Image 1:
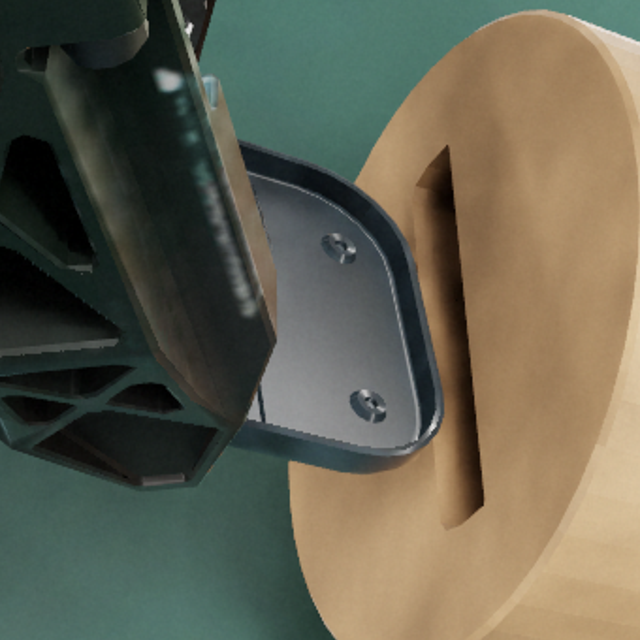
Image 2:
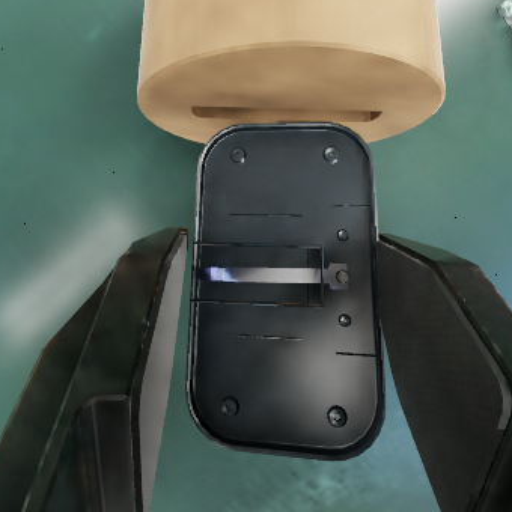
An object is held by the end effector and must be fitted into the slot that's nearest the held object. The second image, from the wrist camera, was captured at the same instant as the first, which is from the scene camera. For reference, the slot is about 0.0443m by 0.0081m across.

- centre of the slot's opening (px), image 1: [445, 334]
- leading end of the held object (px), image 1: [419, 337]
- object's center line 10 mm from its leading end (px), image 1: [332, 313]
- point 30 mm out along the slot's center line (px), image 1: [173, 260]
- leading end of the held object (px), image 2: [283, 125]
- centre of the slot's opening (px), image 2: [284, 114]
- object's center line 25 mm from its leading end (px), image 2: [283, 230]
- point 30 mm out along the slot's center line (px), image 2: [285, 242]
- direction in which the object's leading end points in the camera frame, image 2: [0.04, -0.96, 0.26]
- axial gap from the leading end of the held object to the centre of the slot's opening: 2 mm
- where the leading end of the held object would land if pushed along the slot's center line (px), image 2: [283, 116]
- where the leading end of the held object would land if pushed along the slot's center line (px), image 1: [437, 342]
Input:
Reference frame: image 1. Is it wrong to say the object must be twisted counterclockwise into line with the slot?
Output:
Yes
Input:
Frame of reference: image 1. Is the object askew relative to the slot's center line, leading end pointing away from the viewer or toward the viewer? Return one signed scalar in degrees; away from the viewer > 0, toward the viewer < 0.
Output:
0
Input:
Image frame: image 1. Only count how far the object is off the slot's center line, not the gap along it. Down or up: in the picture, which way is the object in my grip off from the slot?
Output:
down
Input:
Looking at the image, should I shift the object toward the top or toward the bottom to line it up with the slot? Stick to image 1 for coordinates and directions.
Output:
Shift it toward the top of the image.
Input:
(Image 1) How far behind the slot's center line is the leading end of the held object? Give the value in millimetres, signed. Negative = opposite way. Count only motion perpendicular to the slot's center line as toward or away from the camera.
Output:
1
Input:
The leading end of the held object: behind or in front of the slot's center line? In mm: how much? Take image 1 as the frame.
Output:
1 mm behind
